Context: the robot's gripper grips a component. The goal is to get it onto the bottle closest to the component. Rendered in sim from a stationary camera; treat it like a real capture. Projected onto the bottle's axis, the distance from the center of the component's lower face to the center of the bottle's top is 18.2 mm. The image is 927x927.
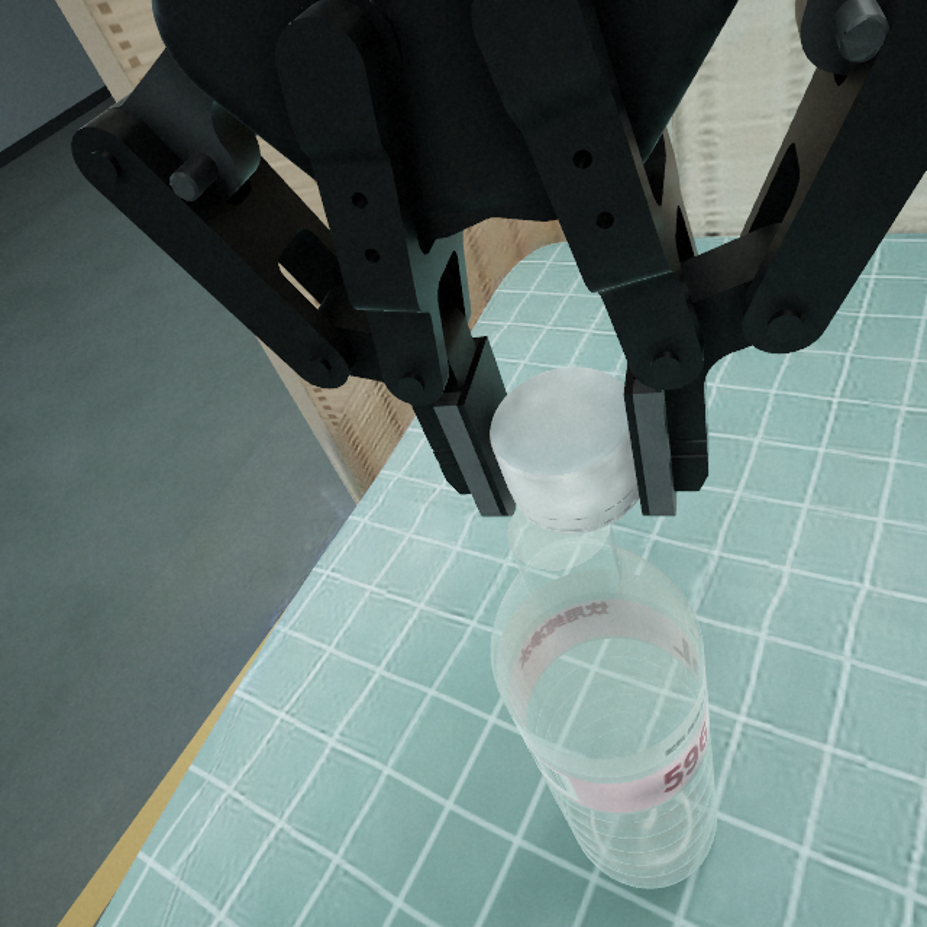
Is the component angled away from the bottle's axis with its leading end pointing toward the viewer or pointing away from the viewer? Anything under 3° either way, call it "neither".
Away
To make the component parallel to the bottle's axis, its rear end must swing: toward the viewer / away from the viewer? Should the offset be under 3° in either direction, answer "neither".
Away
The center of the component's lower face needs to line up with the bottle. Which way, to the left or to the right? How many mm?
7.7 mm left
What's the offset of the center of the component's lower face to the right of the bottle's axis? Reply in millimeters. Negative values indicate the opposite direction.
7.7
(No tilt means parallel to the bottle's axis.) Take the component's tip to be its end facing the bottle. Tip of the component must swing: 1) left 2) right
1
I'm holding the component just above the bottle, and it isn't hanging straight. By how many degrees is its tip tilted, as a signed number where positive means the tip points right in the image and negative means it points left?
2°
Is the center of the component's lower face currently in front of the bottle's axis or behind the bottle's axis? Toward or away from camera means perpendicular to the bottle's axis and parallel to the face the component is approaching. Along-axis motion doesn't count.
In front
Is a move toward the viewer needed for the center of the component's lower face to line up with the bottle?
No
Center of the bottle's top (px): (558, 527)
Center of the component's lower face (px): (578, 477)
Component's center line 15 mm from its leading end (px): (565, 435)
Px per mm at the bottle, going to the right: 4.0
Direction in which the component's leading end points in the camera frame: [0.30, 0.62, 0.73]
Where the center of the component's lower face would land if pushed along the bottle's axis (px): (590, 526)
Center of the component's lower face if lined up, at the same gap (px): (543, 479)
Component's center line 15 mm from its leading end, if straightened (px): (566, 431)
